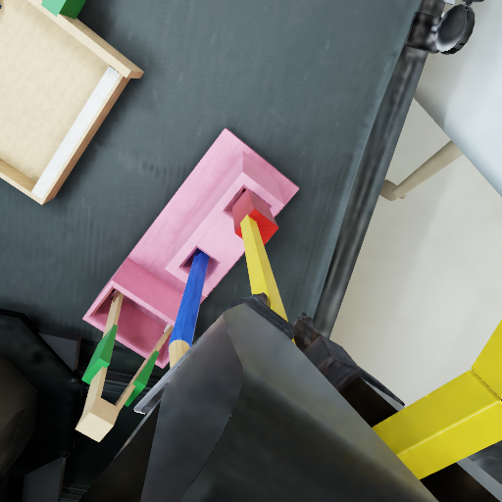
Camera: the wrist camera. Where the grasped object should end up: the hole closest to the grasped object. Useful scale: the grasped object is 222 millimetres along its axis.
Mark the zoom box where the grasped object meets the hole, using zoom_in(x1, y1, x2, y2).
zoom_in(200, 150, 310, 260)
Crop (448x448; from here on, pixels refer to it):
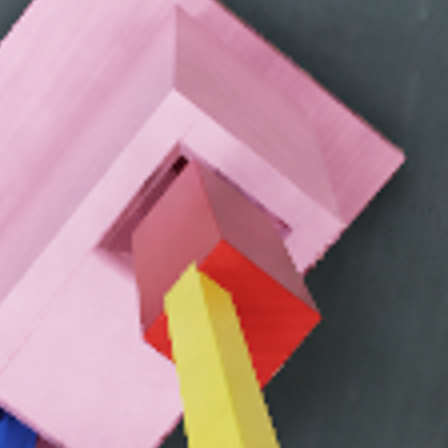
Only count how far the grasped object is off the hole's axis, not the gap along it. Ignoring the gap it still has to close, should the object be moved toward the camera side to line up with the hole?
No
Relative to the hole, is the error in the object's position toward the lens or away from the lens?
Toward the lens
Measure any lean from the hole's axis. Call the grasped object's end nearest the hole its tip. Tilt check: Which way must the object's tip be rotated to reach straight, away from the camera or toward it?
The tip must be rotated 4° toward the camera.
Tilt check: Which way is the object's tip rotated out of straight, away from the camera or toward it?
The tip is rotated 4° away from the camera.
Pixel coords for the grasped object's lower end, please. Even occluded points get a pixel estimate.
(201, 227)
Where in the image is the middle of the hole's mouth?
(190, 240)
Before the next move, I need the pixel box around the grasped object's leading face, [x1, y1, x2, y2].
[130, 156, 272, 297]
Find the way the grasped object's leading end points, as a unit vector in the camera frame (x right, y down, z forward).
[-0.06, -0.29, 0.95]
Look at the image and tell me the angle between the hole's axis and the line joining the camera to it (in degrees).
16 deg
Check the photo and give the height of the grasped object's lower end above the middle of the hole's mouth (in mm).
12.9 mm
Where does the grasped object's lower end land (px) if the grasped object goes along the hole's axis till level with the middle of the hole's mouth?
(200, 205)
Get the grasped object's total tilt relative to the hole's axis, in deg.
5 deg
